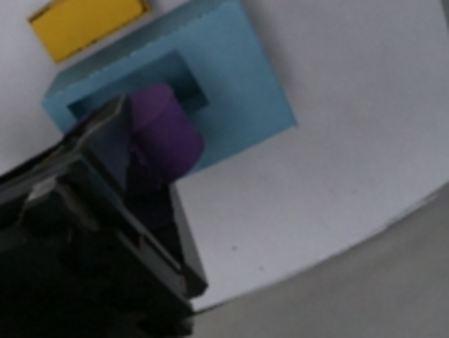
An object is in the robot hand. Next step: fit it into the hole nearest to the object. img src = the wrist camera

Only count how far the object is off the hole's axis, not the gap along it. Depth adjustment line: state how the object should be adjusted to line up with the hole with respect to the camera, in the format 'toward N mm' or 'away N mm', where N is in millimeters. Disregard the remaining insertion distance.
toward 6.2 mm
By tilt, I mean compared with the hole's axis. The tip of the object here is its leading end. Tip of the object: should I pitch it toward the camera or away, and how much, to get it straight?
Away, 6.2°
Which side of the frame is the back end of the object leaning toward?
Left
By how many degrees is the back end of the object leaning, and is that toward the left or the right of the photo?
4.9°, toward the left.
